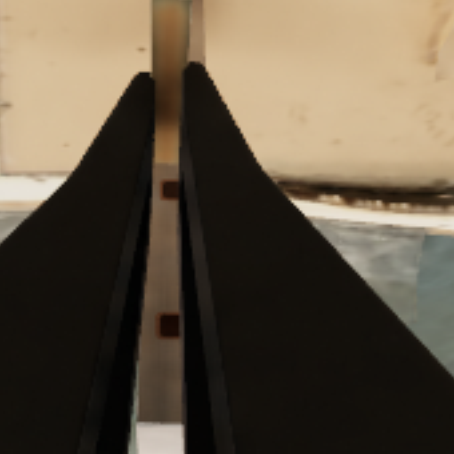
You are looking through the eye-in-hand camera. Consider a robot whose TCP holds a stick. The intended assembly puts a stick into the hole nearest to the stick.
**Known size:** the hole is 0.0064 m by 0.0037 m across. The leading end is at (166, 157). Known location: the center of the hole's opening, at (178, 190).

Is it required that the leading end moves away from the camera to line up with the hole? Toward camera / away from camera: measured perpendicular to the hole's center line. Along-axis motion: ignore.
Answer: yes
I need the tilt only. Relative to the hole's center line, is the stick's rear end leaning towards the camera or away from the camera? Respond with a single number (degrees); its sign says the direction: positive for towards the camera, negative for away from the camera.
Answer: 1.1
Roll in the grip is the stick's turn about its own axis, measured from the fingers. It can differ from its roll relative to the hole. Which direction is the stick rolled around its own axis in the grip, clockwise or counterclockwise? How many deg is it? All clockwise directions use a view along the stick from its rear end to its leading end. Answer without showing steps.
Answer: 1.1° counterclockwise
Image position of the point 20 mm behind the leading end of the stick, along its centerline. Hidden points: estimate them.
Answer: (168, 91)
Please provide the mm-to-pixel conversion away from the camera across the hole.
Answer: 4.6
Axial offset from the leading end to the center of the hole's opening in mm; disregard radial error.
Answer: 19.6 mm
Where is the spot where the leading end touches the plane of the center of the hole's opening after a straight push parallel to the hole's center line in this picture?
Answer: (165, 211)
